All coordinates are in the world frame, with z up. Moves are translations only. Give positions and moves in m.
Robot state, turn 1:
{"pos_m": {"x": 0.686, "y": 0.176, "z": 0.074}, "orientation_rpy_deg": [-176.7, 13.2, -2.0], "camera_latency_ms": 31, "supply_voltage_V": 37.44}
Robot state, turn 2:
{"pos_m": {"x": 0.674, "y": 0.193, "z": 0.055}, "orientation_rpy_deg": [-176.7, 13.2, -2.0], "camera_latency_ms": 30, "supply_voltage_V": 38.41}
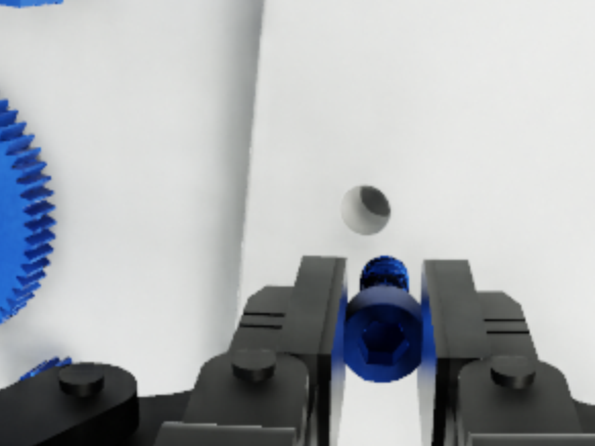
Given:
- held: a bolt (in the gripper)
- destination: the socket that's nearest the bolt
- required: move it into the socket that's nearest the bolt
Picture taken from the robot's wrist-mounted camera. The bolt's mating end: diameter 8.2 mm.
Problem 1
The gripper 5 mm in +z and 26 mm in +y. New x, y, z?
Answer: {"x": 0.674, "y": 0.219, "z": 0.060}
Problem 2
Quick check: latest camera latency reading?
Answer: 30 ms
